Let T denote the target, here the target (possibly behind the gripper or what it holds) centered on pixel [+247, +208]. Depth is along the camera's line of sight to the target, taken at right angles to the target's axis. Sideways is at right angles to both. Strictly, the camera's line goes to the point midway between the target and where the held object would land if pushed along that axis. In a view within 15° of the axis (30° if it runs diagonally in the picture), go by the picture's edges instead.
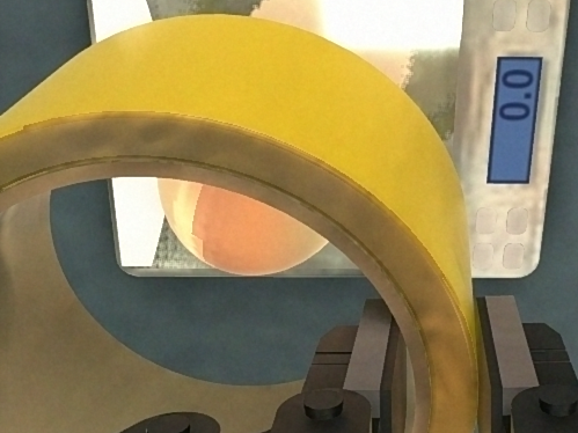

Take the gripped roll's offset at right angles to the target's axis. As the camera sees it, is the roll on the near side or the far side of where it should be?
the far side

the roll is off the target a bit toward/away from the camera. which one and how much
away, 5 mm

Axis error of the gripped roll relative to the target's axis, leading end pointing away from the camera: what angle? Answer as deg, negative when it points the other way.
1

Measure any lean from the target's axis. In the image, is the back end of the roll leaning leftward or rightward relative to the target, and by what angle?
Leftward, 2°

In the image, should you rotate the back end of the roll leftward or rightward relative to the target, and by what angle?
Rightward, 2°

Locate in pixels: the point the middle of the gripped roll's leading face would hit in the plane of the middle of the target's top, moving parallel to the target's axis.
(239, 228)

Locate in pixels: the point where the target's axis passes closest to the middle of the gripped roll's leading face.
(245, 217)

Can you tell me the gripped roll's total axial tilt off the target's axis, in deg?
3°
